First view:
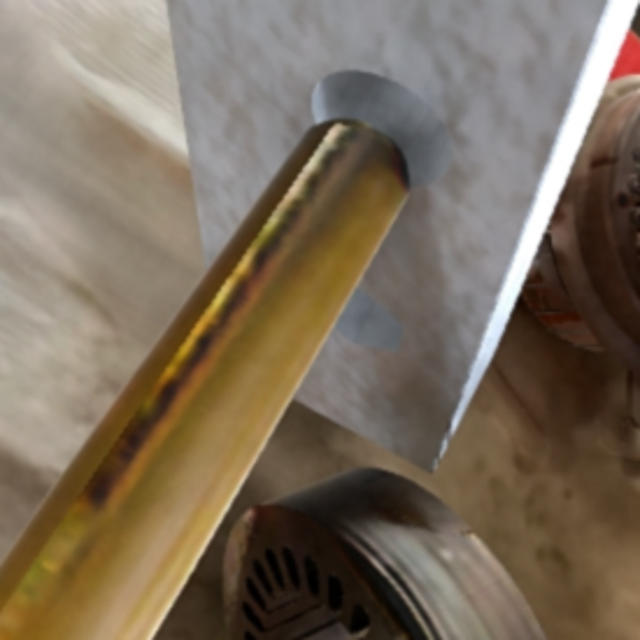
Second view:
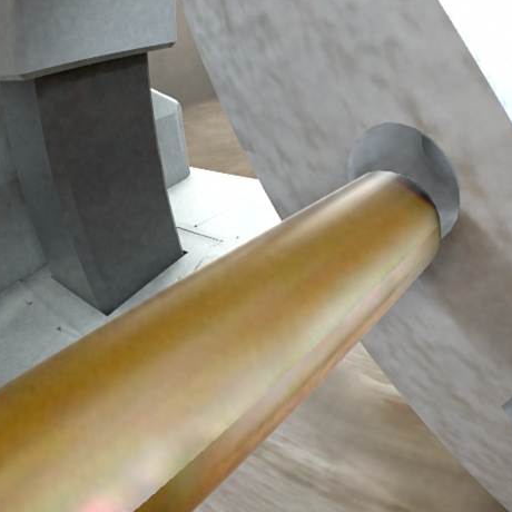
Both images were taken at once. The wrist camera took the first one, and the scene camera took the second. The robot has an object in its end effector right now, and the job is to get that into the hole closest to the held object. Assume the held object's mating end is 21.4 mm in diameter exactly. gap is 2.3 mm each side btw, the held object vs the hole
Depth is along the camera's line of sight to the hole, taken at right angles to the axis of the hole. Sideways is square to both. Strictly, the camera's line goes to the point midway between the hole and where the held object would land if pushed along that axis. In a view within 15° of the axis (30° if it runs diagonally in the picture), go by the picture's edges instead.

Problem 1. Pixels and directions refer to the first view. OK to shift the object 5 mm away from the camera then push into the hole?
Not yet. That move goes the wrong way. Move the object 5 mm toward the camera. Then guide it straight in.
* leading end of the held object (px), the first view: [363, 154]
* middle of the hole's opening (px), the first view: [379, 130]
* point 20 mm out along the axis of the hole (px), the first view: [322, 215]
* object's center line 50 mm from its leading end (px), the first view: [206, 385]
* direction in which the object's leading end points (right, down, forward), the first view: [0.53, -0.72, 0.44]
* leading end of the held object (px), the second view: [401, 215]
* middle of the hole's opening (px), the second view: [399, 186]
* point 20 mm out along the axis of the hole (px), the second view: [332, 230]
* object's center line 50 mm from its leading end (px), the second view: [187, 378]
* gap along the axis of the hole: 2 mm
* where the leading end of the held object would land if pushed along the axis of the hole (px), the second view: [407, 211]
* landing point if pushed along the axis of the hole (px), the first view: [369, 146]

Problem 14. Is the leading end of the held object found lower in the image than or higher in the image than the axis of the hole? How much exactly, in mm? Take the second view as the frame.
lower, 5 mm

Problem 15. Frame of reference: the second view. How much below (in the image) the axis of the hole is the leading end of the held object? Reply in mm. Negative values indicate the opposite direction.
5
